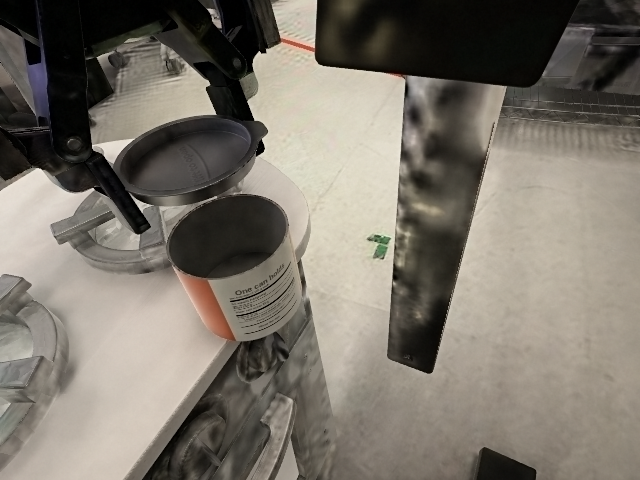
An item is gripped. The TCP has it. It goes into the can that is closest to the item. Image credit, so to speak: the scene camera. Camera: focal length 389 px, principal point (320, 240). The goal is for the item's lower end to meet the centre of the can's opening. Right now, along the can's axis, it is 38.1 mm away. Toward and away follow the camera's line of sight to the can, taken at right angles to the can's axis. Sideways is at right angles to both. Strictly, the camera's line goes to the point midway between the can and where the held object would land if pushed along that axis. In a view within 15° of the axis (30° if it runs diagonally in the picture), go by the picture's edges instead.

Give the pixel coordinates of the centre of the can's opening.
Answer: (228, 232)

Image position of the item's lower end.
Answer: (192, 164)

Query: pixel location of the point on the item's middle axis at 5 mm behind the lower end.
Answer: (188, 155)

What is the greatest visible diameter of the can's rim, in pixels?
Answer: 121 px

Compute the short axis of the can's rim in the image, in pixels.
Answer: 76 px

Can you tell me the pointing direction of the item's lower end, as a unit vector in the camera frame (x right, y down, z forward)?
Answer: [0.10, 0.70, 0.71]

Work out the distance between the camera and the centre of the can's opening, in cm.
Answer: 20.9 cm

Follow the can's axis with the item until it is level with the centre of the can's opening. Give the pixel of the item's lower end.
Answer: (216, 224)

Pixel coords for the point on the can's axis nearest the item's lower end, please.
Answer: (205, 172)

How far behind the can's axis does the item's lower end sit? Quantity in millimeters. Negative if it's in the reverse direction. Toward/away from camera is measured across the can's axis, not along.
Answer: 10.0

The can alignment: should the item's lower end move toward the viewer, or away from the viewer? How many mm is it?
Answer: Toward, 10.0 mm
